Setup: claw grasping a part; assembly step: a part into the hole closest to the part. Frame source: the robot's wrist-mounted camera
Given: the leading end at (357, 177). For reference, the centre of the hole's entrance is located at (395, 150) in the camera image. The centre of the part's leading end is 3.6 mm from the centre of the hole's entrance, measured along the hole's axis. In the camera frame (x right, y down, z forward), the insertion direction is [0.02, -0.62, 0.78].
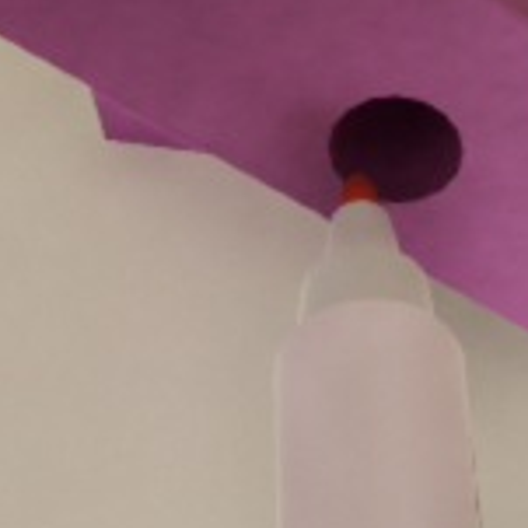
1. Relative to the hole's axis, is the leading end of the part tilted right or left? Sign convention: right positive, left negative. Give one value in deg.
-6
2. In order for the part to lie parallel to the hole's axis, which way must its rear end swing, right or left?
left
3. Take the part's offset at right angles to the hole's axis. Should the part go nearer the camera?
Yes
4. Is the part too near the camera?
No
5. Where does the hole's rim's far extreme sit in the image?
(390, 202)
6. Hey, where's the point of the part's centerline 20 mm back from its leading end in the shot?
(367, 335)
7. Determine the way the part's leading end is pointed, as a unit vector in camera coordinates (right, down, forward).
[-0.09, -0.64, 0.76]
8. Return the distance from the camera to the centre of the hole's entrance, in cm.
19.1 cm
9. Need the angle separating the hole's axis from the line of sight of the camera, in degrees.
38 degrees
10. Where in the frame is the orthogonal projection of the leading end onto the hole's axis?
(393, 175)
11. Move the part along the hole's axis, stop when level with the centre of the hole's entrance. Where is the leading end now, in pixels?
(360, 152)
